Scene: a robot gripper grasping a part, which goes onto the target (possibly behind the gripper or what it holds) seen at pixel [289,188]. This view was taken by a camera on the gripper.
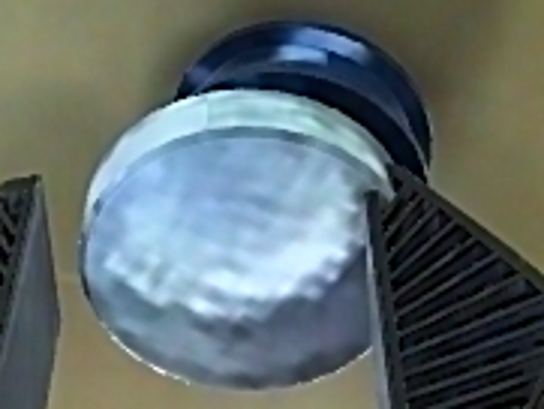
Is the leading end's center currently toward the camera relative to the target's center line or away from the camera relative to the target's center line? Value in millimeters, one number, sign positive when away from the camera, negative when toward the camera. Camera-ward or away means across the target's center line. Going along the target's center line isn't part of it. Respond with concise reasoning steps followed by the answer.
Leading end at (246, 225), target at (289, 188)
Gap along the axis ≈ 9.1 mm
Pushed straight on, it lands at (256, 185)
Its miss has a component of 5.2 px away from the camera
Scale that way ≈ 5.39 px/mm
Offset = 5.2 / 5.39 = 1.0 mm
Final answer: +1.0
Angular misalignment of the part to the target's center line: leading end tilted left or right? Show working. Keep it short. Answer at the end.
Leading end at (246, 225)
10 mm back along its center line: (247, 273)
If it were straight, that would be at (235, 272)
The difference has a component of 12.0 px right
At about 7.39 px/mm, that's 12.0 / 7.39 = 1.6 mm
Its tail end leans asin(1.6 / 10) = 9° that way, so its leading end points left
Final answer: Left
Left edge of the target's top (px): (155, 155)
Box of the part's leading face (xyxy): [85, 90, 409, 347]
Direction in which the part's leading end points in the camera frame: [0.02, -0.44, 0.90]
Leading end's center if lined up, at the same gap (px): (281, 228)
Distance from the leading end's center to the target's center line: 5.0 mm
